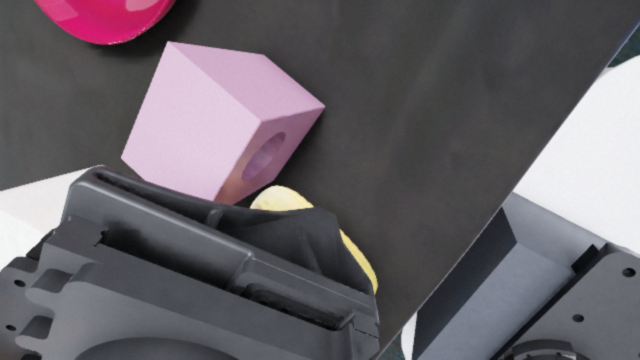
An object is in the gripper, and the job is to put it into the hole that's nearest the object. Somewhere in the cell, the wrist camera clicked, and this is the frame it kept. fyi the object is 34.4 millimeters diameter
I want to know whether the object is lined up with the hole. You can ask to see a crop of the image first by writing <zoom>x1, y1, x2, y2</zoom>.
<zoom>130, 100, 290, 260</zoom>
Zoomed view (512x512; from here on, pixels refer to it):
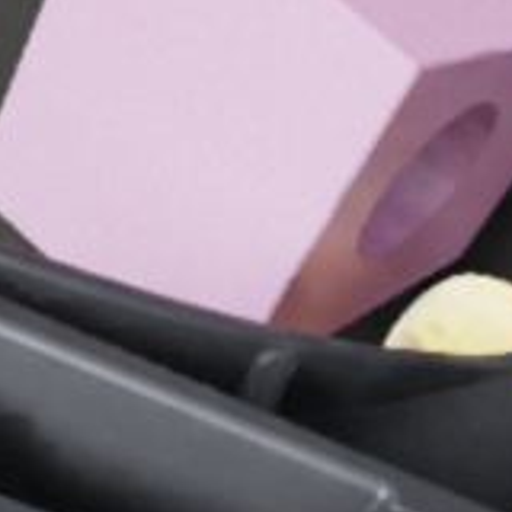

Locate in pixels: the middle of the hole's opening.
[429, 181]

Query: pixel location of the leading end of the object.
[406, 314]

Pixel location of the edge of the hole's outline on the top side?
[498, 105]

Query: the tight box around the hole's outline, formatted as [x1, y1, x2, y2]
[356, 101, 498, 258]

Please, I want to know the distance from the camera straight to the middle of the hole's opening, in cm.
19.3 cm

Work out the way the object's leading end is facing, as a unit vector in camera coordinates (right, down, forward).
[-0.77, -0.63, 0.09]

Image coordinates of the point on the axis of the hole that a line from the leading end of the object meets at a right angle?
[483, 228]

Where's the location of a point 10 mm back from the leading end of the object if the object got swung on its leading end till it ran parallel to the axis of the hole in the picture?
[447, 350]

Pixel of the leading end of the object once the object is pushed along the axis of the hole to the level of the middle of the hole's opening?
[352, 266]

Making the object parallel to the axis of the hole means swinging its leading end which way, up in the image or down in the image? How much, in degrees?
2° up

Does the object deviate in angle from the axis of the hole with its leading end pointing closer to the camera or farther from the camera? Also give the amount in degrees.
1° farther
